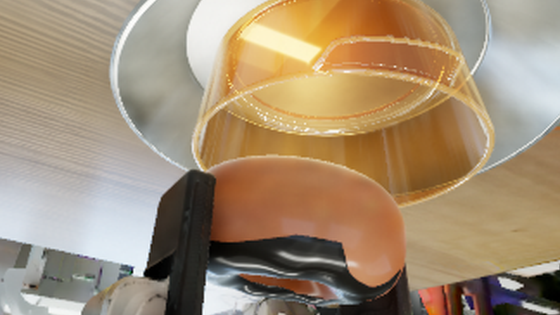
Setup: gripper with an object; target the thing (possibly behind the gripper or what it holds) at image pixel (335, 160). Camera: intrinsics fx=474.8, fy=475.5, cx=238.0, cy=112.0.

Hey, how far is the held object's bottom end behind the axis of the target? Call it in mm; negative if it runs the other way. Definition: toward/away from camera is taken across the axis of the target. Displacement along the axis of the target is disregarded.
-5.4
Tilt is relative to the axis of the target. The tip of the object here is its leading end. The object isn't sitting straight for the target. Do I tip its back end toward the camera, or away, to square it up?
Toward
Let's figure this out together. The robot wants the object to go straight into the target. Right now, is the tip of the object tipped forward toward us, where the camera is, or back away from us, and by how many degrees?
Forward toward us, 6 degrees.
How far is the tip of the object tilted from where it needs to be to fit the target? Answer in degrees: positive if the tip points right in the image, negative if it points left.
+4°
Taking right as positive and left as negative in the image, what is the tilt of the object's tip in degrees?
4°
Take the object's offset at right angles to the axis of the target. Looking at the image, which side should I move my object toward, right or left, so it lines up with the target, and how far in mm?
Right, 12.5 mm
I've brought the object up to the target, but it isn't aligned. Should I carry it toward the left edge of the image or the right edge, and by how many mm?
The right edge, 12.5 mm
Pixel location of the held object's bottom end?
(291, 183)
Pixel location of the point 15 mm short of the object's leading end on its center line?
(287, 237)
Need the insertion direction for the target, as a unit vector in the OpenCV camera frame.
[0.07, -0.83, 0.55]
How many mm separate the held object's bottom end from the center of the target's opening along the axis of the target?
10.0 mm
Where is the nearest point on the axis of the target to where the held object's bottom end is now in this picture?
(336, 191)
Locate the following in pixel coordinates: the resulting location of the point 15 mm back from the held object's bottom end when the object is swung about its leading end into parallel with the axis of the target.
(290, 235)
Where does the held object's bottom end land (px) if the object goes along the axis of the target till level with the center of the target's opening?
(291, 152)
